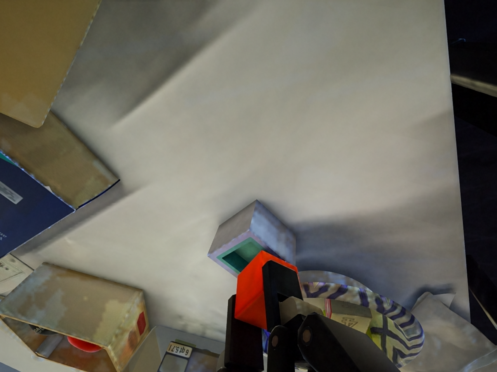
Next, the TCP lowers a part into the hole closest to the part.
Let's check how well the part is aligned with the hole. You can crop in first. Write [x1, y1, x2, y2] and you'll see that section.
[170, 160, 360, 350]
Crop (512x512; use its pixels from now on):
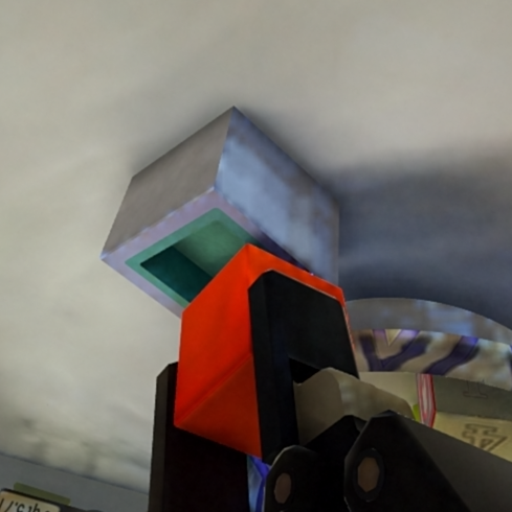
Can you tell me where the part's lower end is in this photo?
(260, 299)
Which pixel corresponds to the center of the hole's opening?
(216, 274)
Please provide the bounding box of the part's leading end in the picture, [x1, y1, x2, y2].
[180, 240, 343, 351]
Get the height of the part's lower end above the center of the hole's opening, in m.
0.0063 m
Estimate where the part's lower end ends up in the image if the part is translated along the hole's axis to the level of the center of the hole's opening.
(263, 279)
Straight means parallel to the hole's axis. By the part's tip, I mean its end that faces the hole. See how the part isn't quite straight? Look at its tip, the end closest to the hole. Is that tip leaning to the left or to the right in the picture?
Left
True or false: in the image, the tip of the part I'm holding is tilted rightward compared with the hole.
False
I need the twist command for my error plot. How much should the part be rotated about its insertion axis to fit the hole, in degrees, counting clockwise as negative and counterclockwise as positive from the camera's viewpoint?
-12°
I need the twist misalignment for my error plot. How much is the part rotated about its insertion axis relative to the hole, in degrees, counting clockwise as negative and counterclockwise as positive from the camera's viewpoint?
12°
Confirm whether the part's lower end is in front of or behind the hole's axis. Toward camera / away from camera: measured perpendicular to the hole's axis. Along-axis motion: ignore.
in front
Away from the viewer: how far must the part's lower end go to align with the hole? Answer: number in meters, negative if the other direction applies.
0.0019
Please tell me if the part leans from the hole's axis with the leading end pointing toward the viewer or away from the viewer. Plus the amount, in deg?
away, 5 degrees
